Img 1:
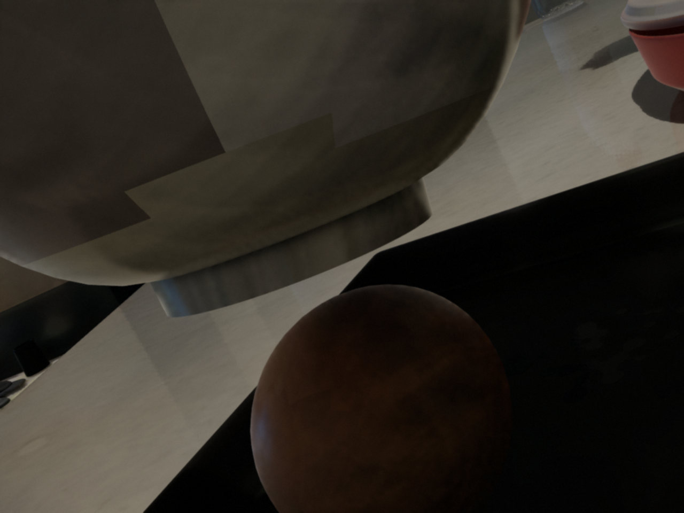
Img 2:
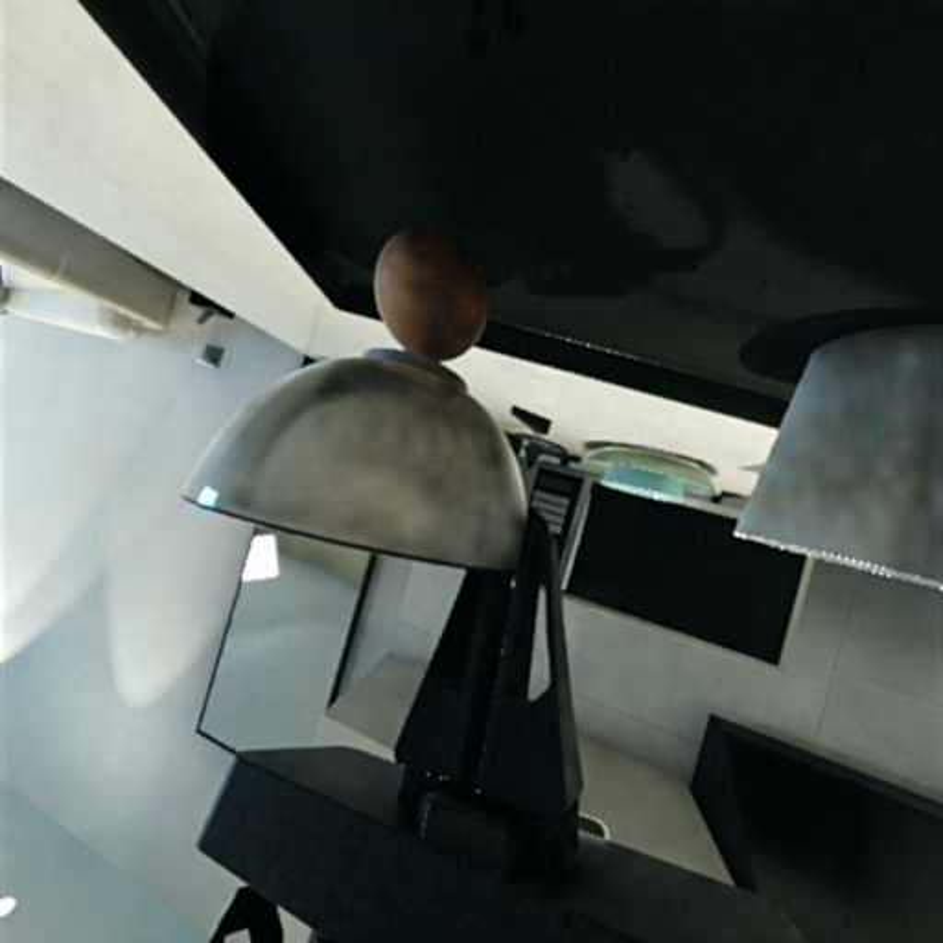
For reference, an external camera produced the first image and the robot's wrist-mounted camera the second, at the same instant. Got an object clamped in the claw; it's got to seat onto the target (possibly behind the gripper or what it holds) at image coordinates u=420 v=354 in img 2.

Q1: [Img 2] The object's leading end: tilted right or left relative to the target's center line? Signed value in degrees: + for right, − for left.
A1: -0.3
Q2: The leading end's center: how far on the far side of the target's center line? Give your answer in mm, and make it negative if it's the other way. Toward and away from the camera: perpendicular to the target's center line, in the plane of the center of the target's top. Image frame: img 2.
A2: 0.1
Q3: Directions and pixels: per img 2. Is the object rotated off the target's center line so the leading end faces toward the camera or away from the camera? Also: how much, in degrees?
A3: 8.3 degrees away
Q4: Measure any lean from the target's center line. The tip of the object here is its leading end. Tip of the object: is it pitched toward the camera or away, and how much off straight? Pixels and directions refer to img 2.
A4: Away, 8.3°
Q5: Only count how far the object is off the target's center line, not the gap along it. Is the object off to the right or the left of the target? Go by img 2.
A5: It's off to the right.
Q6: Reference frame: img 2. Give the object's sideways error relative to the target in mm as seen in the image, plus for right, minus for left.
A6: +0.6 mm
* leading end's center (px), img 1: (299,260)
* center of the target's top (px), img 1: (325,312)
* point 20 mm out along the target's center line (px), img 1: (268,205)
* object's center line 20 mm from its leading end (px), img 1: (254,142)
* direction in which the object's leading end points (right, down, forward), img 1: [0.35, 0.93, 0.13]
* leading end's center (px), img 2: (415,378)
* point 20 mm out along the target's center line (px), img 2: (407,401)
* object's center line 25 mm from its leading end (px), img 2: (399,436)
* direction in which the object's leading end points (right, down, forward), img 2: [0.23, -0.96, 0.15]
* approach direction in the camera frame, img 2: [0.27, -0.96, 0.01]
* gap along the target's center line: 9.8 mm
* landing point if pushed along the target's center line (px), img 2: (422,355)
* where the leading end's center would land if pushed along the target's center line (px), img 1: (327,313)
